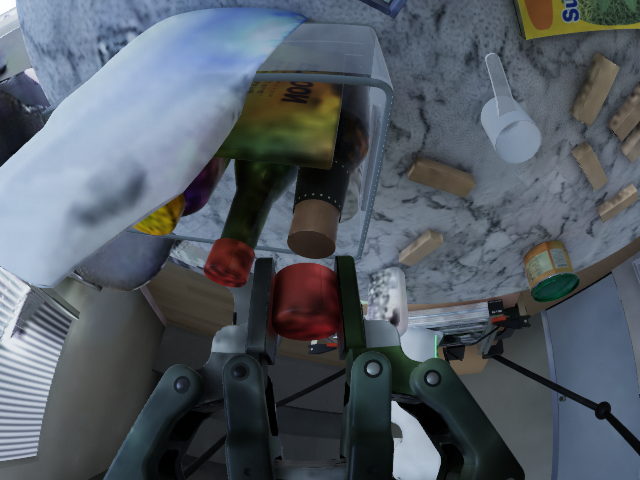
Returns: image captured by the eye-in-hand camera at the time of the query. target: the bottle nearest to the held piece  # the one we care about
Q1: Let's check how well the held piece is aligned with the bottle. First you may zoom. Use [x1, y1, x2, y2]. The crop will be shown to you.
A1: [230, 210, 380, 360]
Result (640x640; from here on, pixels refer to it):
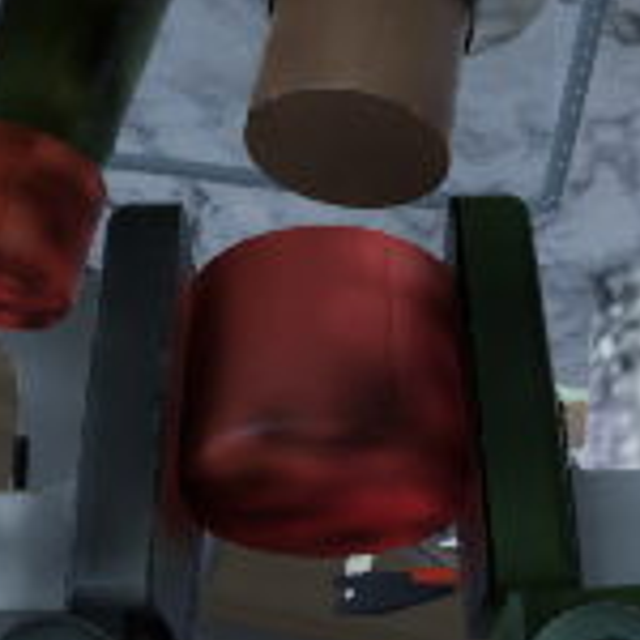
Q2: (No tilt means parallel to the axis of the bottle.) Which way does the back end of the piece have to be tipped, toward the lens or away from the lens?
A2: Away from the lens
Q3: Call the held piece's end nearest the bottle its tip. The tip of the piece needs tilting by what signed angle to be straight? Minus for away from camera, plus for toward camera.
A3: +9°
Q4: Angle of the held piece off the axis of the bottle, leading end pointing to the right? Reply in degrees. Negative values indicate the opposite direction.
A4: -8
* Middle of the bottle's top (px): (346, 153)
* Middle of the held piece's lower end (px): (324, 309)
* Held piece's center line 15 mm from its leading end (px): (326, 451)
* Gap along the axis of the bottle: 17.6 mm
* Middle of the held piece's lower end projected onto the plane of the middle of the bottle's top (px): (351, 154)
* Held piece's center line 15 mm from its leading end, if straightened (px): (298, 458)
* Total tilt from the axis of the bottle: 12°
